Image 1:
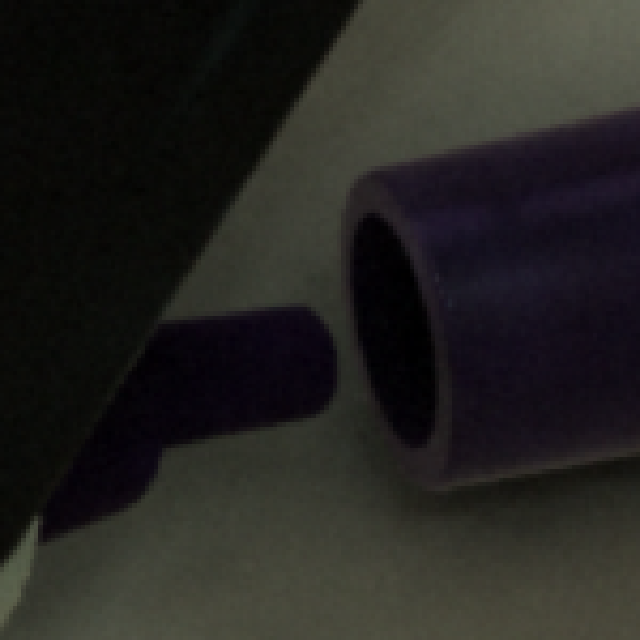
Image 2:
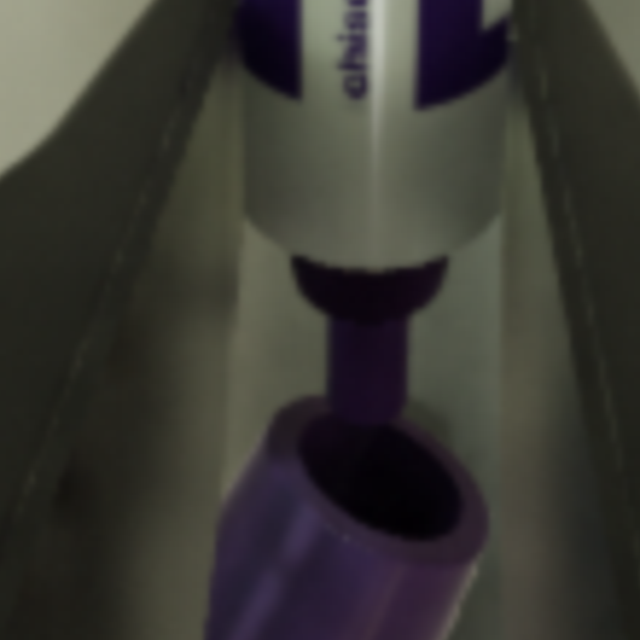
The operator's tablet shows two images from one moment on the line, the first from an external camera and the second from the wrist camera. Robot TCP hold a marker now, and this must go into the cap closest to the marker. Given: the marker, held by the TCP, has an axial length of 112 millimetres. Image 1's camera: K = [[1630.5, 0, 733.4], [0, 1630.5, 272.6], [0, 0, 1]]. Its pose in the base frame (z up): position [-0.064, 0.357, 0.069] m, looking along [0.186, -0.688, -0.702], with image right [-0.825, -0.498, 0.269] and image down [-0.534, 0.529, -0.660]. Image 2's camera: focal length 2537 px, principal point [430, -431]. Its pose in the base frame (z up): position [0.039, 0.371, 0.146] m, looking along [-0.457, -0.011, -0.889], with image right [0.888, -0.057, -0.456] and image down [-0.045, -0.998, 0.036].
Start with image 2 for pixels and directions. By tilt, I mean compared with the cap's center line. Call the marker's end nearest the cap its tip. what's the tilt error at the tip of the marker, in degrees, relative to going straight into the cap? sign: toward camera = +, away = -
-18°
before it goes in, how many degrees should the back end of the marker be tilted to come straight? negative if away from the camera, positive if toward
-18°
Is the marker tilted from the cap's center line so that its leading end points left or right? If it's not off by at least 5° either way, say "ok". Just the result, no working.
right
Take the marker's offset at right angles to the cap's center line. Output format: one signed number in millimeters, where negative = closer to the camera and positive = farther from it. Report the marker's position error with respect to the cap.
-1.2
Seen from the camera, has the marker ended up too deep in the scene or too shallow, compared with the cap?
Too shallow
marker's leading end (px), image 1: [334, 355]
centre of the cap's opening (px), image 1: [391, 331]
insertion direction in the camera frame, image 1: [0.85, -0.18, 0.49]
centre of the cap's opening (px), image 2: [380, 474]
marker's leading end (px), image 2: [366, 419]
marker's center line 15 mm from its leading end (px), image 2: [370, 230]
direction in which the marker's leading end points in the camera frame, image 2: [-0.02, 0.89, 0.45]
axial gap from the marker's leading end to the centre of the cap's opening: 3.5 mm
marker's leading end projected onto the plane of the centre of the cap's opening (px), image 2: [343, 465]
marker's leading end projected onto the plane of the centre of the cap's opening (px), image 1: [410, 339]
